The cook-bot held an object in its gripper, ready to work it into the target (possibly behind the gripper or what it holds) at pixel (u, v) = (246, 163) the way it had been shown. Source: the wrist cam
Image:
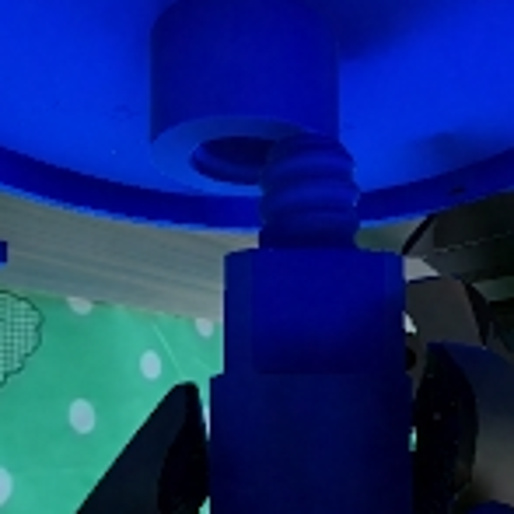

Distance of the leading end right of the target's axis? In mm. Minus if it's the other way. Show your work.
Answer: Leading end at (308, 150), target at (246, 163)
Gap along the axis ≈ 0.7 mm
Pushed straight in, it lands at (308, 147)
Its miss has a component of 61.5 px right
Scale that way ≈ 4.45 px/mm
Offset = 61.5 / 4.45 = 13.8 mm
So: 13.8

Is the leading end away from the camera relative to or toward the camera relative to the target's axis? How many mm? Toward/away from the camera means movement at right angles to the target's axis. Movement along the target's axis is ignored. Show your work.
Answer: Leading end at (308, 150), target at (246, 163)
Gap along the axis ≈ 0.7 mm
Pushed straight in, it lands at (308, 147)
Its miss has a component of 17.1 px toward the camera
Scale that way ≈ 1.92 px/mm
Offset = 17.1 / 1.92 = 8.9 mm
So: Toward, 8.9 mm

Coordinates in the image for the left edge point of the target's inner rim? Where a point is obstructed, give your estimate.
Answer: (190, 162)

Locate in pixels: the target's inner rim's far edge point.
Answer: (249, 185)

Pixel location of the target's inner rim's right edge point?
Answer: (302, 164)

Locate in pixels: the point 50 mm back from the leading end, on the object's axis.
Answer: (309, 380)

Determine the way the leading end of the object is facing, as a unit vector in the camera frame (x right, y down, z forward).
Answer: [0.00, -1.00, 0.02]

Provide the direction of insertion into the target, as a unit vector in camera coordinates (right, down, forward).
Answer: [0.00, -1.00, 0.03]

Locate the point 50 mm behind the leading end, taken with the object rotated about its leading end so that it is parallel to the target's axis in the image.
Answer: (308, 380)

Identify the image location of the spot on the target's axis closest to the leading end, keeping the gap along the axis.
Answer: (246, 166)
